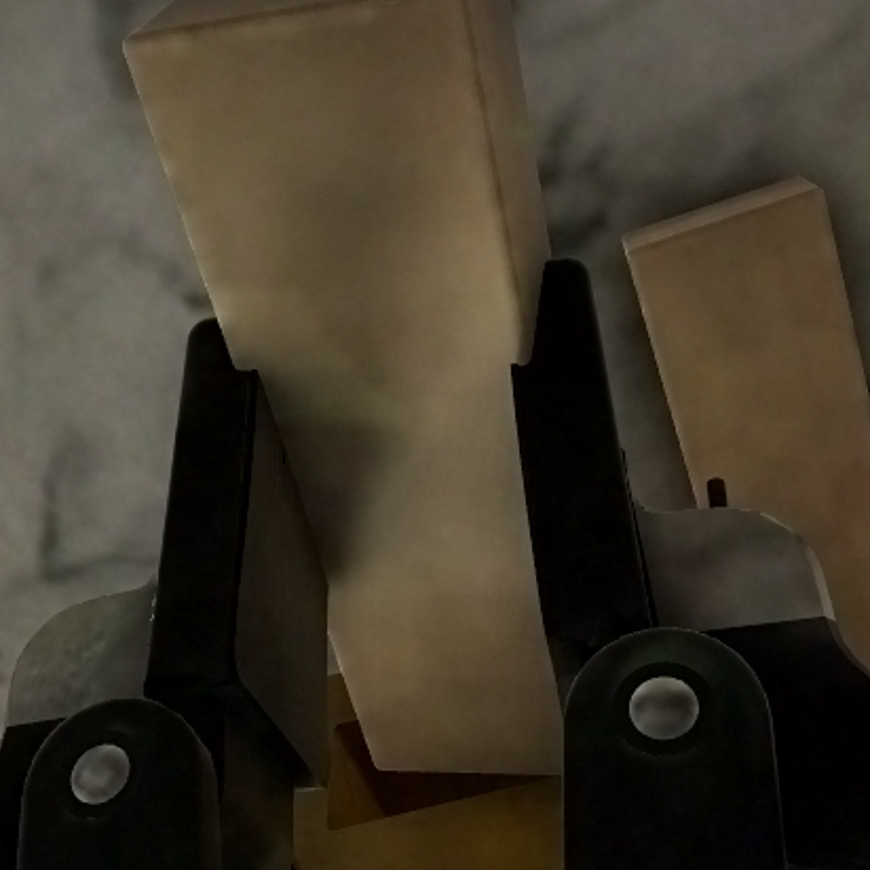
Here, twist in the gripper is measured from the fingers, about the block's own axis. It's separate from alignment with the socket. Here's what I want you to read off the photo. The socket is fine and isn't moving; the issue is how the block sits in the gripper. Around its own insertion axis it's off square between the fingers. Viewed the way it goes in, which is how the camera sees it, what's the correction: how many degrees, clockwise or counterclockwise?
11 degrees counterclockwise
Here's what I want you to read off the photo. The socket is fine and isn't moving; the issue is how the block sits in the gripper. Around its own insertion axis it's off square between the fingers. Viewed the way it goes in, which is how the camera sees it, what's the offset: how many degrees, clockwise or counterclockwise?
11 degrees clockwise
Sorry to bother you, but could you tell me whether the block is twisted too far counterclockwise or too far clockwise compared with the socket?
Clockwise
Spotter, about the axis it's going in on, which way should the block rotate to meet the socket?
Counterclockwise
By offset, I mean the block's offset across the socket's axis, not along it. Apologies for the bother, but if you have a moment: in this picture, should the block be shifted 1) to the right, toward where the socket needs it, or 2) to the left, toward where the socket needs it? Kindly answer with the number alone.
2
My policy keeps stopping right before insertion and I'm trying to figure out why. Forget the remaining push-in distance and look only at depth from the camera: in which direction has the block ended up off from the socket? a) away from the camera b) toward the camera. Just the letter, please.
b
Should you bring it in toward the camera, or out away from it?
Out away from it
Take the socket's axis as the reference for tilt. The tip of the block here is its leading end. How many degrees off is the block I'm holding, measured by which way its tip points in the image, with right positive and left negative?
-8°
